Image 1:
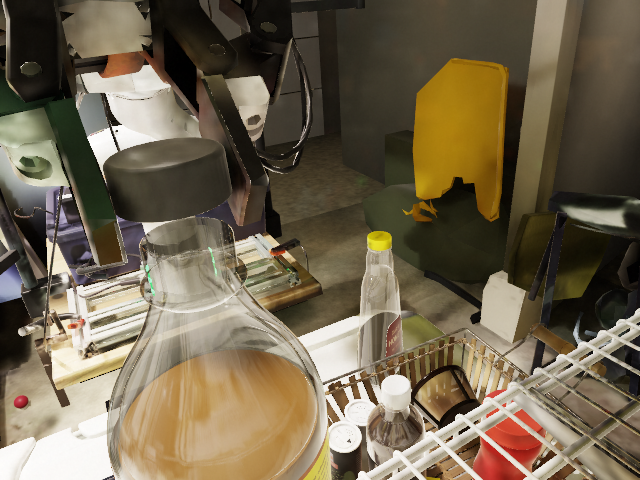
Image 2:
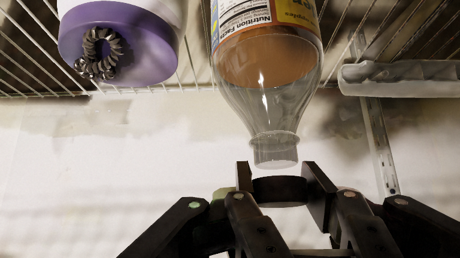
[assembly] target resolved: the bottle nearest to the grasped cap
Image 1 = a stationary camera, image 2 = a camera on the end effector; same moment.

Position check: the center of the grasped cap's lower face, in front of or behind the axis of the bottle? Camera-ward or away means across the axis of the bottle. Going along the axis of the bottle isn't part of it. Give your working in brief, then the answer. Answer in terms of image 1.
Image 1: leading end at (174, 199), bottle at (185, 234)
Image 2: leading end at (277, 180), bottle at (276, 165)
Let g be the gap along the axis, d the offset away from image 1's camera, and s the offset to the right in image 1
s ≈ -0.8 mm
In image 1 it looks 9.6 mm out along the axis: 0.91 g + 0.41 d = 9.6
In image 2 it looks 8.3 mm out along the axis: 0.97 g - 0.21 d + 0.08 s = 8.3
Solving: g = 9.2 mm, d = 2.9 mm
=> behind

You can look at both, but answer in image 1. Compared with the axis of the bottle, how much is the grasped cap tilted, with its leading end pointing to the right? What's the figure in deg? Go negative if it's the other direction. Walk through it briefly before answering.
Leading end at (174, 199)
10 mm back along its center line: (166, 162)
If it were straight, that would be at (166, 162)
The difference has a component of 0.4 px to the left
At about 4.1 px/mm, that's 0.4 / 4.1 = 0.1 mm
Its back end leans asin(0.1 / 10) = 1° that way, so its leading end points to the right
=> 1
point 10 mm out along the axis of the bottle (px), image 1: (178, 199)
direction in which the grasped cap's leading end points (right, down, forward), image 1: [0.08, 0.89, 0.45]
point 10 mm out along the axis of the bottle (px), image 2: (277, 183)
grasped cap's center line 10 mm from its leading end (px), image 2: (279, 199)
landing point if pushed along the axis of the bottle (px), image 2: (276, 164)
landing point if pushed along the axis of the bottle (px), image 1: (181, 230)

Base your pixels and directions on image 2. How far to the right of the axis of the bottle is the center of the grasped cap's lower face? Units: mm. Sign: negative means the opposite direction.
0.4
